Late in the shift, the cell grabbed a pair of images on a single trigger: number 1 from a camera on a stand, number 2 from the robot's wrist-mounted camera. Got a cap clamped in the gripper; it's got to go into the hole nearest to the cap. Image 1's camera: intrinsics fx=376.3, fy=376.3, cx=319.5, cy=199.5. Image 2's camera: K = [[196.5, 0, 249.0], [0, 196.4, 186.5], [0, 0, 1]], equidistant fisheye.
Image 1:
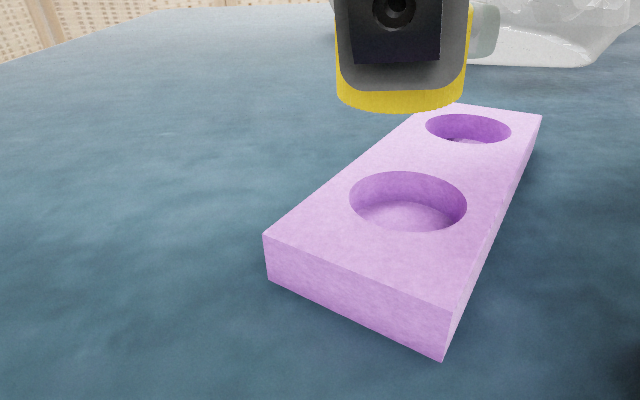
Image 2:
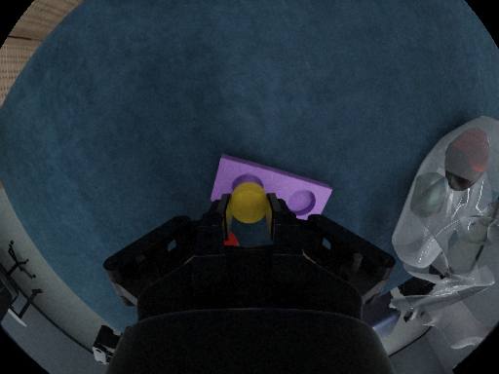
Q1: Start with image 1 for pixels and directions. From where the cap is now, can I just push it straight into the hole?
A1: Not yet. Swing the cap's rear end 4 degrees away from the camera, pivoting on its leading end. Move the cap 5 mm right. Then guide it straight in.

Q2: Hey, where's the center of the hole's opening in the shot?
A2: (406, 197)

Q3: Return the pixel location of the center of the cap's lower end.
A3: (397, 90)

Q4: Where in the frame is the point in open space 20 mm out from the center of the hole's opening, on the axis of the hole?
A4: (413, 130)

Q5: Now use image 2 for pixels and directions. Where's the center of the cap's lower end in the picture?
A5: (249, 198)

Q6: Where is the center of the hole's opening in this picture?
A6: (247, 189)

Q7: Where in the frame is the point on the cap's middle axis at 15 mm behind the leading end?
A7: (248, 206)

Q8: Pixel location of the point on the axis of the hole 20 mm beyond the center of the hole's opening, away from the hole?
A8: (248, 197)

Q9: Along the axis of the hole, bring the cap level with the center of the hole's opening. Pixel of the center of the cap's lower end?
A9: (247, 184)

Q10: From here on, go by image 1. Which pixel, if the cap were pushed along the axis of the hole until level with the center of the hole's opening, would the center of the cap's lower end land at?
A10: (389, 195)
